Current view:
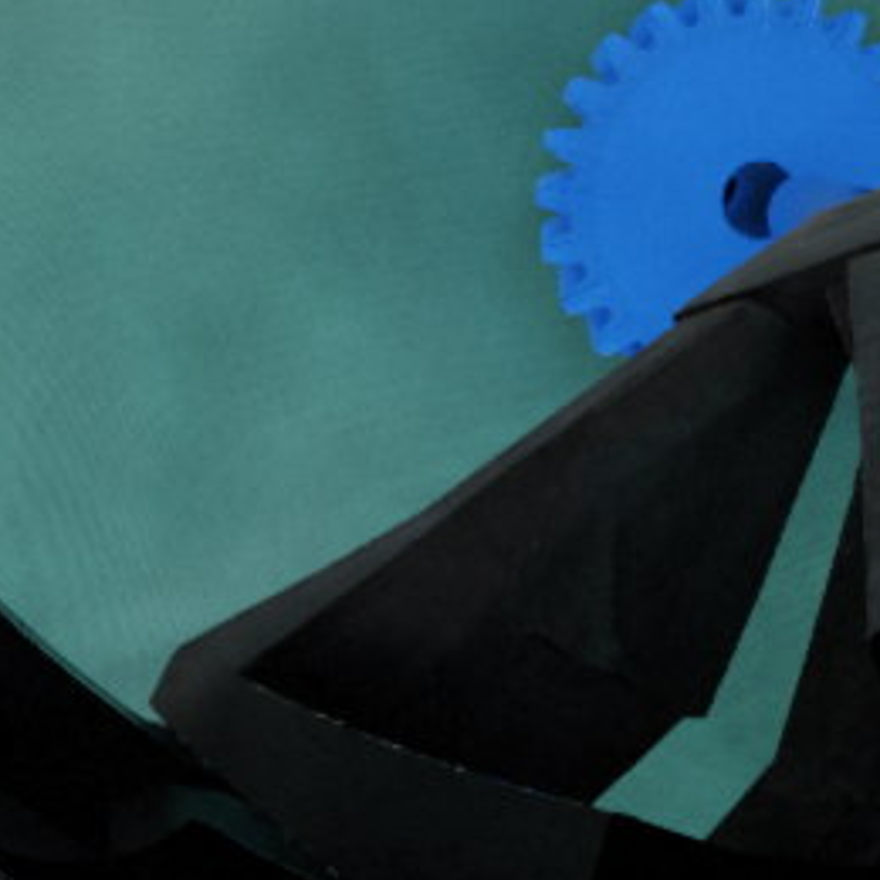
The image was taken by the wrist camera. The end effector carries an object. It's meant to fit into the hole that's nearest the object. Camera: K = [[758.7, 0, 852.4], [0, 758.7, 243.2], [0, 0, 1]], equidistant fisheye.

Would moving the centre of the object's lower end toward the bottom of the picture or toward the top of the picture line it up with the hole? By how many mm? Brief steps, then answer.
Leading end at [800, 212], hole at [761, 200]
Gap along the axis ≈ 21.8 mm
Pushed straight in, it lands at [761, 199]
Its miss has a component of 1.2 px toward the top of the picture
Scale that way ≈ 5.49 px/mm
Offset = 1.2 / 5.49 = 0.2 mm
Answer: 0.2 mm down
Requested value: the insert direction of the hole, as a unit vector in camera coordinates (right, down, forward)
[-0.39, -0.15, 0.91]
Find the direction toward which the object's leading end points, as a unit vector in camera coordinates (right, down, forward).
[-0.53, -0.19, 0.83]
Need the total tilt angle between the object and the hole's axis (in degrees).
9
